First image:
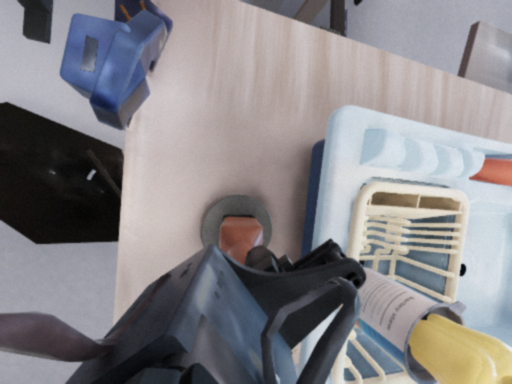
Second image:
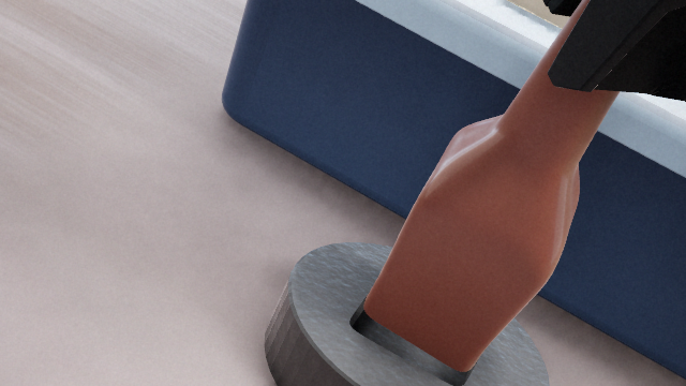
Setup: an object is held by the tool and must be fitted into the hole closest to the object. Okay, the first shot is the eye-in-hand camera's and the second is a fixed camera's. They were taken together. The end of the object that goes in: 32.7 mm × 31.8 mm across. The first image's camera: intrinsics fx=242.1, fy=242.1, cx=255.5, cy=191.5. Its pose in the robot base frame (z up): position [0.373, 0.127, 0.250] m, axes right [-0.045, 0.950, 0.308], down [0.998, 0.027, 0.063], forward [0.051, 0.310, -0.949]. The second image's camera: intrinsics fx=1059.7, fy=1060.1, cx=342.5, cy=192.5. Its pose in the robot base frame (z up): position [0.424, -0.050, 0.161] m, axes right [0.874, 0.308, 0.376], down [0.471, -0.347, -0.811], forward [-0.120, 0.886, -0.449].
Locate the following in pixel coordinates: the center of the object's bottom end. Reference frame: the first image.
(240, 232)

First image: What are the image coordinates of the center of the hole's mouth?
(238, 231)

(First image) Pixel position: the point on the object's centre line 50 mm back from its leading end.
(241, 250)

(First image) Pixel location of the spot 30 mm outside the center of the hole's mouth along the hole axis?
(246, 238)

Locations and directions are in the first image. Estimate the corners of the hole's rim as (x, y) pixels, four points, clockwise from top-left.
(222, 214), (255, 215), (253, 247), (220, 247)

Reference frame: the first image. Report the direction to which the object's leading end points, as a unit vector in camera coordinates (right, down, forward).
[-0.08, -0.11, 0.99]

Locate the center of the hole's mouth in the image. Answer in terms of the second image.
(421, 327)

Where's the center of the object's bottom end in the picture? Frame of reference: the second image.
(433, 306)

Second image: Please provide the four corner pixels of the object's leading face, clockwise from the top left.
(402, 238), (505, 300), (468, 381), (356, 313)

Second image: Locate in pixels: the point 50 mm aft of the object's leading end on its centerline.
(522, 169)

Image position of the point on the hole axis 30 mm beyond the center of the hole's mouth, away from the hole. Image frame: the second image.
(471, 235)

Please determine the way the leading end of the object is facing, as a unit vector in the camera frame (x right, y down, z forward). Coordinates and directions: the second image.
[-0.34, 0.68, 0.65]

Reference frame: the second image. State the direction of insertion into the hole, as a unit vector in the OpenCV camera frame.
[-0.38, 0.81, 0.45]

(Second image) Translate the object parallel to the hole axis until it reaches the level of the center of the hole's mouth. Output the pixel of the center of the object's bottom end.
(422, 328)

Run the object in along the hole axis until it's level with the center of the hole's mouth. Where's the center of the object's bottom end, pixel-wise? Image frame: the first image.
(238, 231)

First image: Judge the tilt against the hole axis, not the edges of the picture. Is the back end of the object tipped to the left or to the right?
left

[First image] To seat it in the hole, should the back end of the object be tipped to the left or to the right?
right

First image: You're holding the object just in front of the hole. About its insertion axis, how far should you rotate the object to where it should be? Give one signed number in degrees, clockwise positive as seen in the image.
+2°

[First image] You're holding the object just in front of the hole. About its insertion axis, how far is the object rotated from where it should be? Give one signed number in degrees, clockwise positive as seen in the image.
-2°

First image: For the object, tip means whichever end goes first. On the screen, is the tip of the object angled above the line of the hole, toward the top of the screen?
Yes

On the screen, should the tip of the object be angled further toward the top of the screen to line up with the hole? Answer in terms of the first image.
No
